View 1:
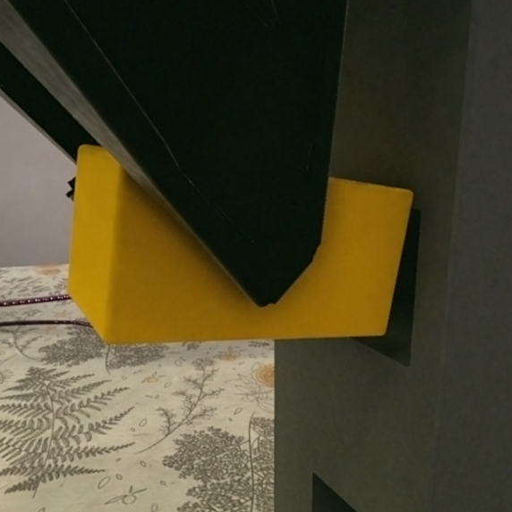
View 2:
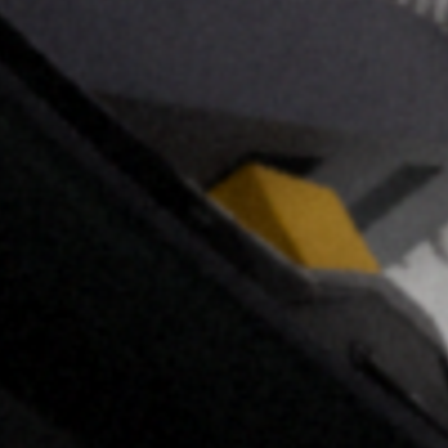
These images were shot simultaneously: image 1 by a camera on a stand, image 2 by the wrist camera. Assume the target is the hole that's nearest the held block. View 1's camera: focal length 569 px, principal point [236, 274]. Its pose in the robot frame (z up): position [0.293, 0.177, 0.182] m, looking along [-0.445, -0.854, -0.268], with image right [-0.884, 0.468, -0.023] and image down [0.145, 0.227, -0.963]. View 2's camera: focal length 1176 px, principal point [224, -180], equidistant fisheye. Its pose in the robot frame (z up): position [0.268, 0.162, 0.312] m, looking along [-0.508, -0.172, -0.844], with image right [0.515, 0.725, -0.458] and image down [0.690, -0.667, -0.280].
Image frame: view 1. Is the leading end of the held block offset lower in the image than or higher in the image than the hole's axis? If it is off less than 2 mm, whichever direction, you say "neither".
Higher
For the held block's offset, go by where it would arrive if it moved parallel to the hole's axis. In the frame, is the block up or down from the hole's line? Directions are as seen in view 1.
It's up from the line in the frame.
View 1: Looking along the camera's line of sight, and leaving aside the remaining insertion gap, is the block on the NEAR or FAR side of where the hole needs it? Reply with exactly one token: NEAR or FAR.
NEAR
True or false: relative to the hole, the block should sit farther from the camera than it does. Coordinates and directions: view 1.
True
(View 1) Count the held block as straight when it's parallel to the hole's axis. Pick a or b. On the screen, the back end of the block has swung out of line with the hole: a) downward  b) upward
b
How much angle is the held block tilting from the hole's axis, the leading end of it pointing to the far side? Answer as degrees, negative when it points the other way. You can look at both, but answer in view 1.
3
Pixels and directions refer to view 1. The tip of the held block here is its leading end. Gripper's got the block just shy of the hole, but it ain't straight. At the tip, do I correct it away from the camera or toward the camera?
Toward
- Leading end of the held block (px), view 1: [354, 250]
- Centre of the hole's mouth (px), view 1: [360, 272]
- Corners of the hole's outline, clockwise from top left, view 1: [319, 190], [421, 209], [409, 368], [316, 319]
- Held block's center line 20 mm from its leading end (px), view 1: [263, 245]
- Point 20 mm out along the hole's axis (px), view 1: [274, 288]
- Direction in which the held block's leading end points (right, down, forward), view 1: [0.88, 0.02, 0.48]
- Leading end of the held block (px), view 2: [227, 222]
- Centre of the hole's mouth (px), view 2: [219, 210]
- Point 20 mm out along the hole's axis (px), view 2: [290, 319]
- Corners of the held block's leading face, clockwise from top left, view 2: [115, 258], [248, 158], [332, 186], [210, 276]
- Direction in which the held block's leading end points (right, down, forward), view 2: [-0.42, -0.64, 0.64]
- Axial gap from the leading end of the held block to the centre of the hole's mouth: 3.8 mm
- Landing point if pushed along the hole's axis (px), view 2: [214, 201]
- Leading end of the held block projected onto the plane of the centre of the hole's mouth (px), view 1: [370, 247]
